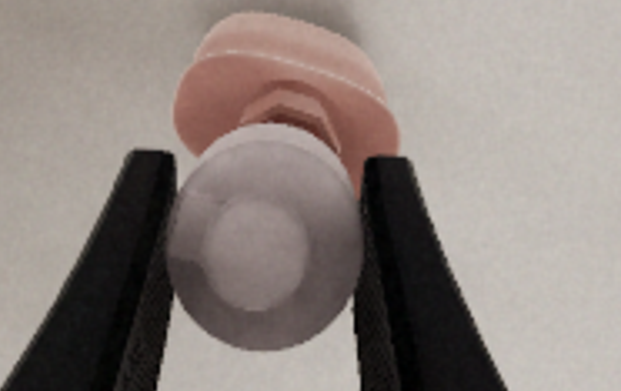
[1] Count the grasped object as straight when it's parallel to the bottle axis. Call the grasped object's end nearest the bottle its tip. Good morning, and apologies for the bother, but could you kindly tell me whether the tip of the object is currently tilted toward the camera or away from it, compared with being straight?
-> Away
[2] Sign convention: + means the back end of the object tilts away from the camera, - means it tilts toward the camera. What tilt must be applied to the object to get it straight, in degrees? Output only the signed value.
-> +4
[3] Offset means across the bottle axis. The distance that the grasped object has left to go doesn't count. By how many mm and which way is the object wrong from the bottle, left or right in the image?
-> 1.7 mm left
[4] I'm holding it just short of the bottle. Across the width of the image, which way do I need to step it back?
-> To the right.
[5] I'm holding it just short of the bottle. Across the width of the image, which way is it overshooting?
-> To the left.
